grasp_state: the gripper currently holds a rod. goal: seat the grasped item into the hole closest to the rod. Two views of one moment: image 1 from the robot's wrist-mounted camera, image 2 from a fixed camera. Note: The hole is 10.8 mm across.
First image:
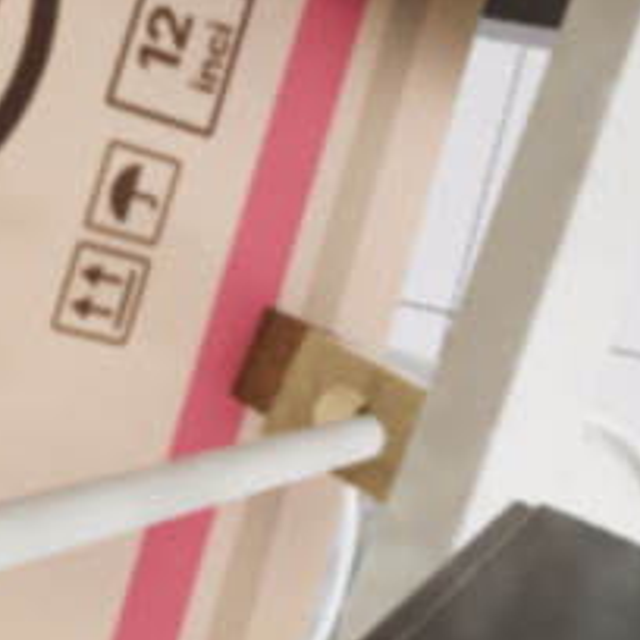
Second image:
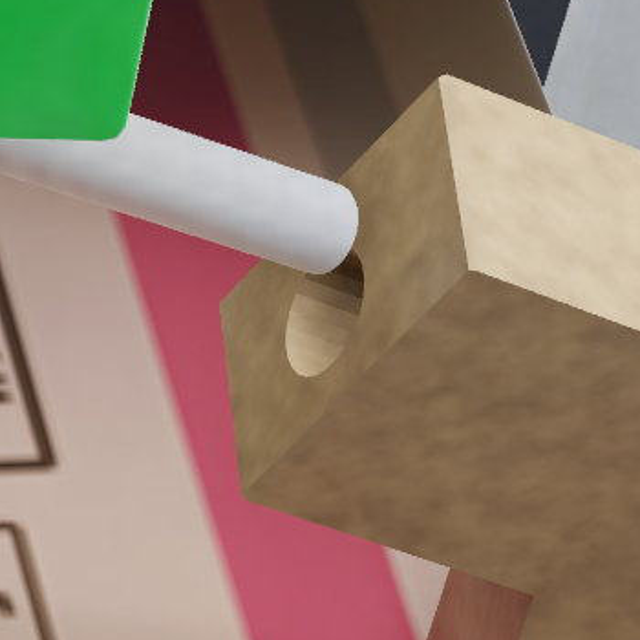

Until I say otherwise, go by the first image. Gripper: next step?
Swing the rod's back end 12° up in the image and 6° away from the camera, pivoting on its leading end. Move the rod 1.9 mm up in the image and 8.3 mm away from the camera. Then push it straight in.
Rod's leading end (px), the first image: [364, 436]
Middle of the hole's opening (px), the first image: [340, 417]
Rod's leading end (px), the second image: [324, 229]
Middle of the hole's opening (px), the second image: [324, 311]
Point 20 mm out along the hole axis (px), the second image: [112, 235]
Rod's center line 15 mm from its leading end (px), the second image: [184, 182]
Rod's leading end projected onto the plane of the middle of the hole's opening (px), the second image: [386, 251]
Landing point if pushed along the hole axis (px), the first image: [379, 440]
